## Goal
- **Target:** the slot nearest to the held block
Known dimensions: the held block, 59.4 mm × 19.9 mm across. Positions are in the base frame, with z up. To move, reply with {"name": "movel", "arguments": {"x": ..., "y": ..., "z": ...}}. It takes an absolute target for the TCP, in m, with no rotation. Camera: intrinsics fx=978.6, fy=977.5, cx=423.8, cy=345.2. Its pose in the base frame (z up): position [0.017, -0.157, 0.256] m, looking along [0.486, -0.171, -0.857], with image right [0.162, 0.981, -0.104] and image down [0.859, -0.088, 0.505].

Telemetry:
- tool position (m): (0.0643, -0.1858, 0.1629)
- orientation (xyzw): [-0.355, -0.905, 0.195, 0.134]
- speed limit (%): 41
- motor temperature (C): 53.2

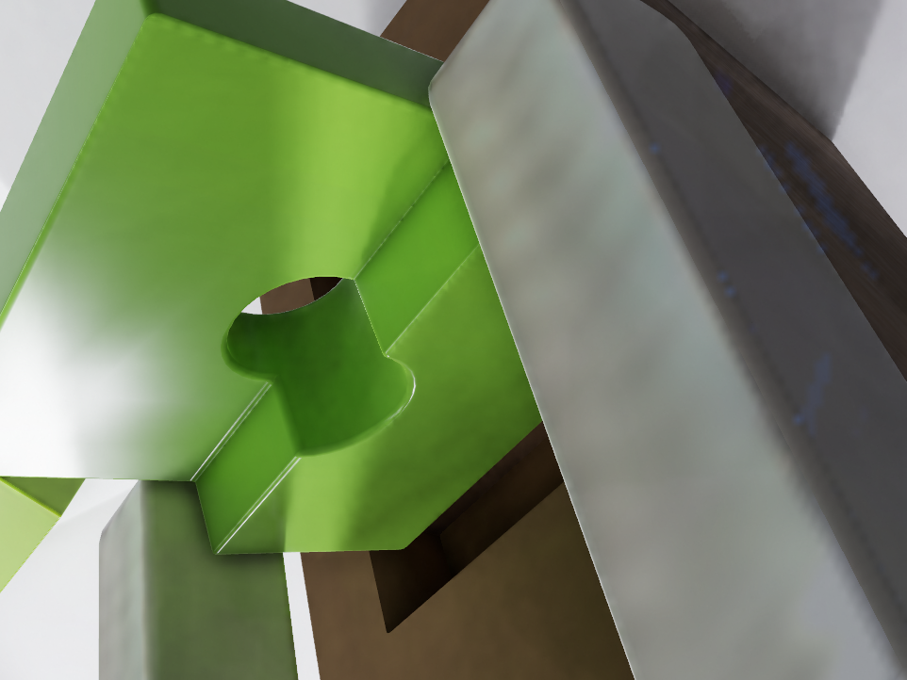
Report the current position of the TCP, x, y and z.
(0.0643, -0.1858, 0.1629)
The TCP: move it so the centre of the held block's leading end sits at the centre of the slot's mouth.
{"name": "movel", "arguments": {"x": 0.0790, "y": -0.1877, "z": 0.1605}}
